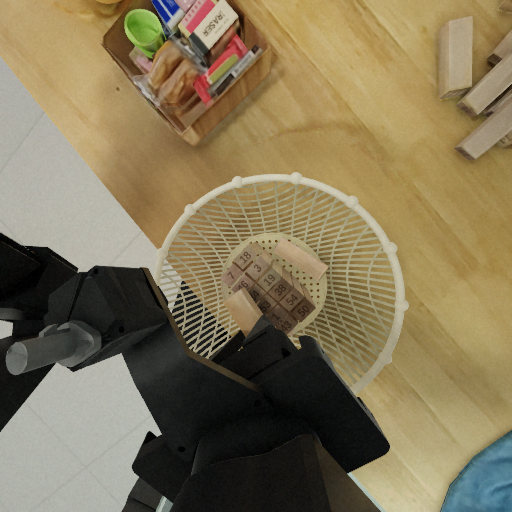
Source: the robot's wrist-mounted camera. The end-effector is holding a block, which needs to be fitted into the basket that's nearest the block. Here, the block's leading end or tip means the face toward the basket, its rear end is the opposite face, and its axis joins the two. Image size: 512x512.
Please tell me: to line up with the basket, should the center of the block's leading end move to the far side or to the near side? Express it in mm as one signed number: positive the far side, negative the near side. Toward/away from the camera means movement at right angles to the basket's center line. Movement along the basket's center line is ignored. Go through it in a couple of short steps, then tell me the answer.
Leading end at [255, 321], basket at [269, 304]
Gap along the axis ≈ 7.6 mm
Pushed straight in, it lands at [255, 318]
Its miss has a component of 16.7 px to the far side
Scale that way ≈ 0.97 px/mm
Offset = 16.7 / 0.97 = 17.2 mm
Answer: -17.2
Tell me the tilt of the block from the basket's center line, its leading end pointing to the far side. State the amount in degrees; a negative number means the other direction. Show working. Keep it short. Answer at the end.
Leading end at [255, 321]
10 mm back along its center line: [253, 325]
If it were straight, that would be at [253, 326]
The difference has a component of 1.1 px to the near side
At about 1.04 px/mm, that's 1.1 / 1.04 = 1.1 mm
Its rear end leans asin(1.1 / 10) = 6° that way, so its leading end points to the far side
Answer: 6
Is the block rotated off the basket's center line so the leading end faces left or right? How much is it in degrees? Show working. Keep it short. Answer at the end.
Leading end at [255, 321]
10 mm back along its center line: [253, 325]
If it were straight, that would be at [253, 326]
The difference has a component of 0.9 px left
At about 1.11 px/mm, that's 0.9 / 1.11 = 0.8 mm
Its rear end leans asin(0.8 / 10) = 5° that way, so its leading end points right
Answer: right, 5°
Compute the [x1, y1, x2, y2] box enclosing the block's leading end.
[226, 286, 284, 357]
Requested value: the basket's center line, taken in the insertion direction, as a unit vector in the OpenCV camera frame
[0.12, -0.12, 0.99]
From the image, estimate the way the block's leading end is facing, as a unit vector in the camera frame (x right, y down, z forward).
[0.17, 0.00, 0.98]
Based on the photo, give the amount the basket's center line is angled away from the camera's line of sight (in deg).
20°
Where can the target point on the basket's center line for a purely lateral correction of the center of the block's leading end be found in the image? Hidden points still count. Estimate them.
[269, 307]
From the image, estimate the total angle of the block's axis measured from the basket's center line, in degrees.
8°
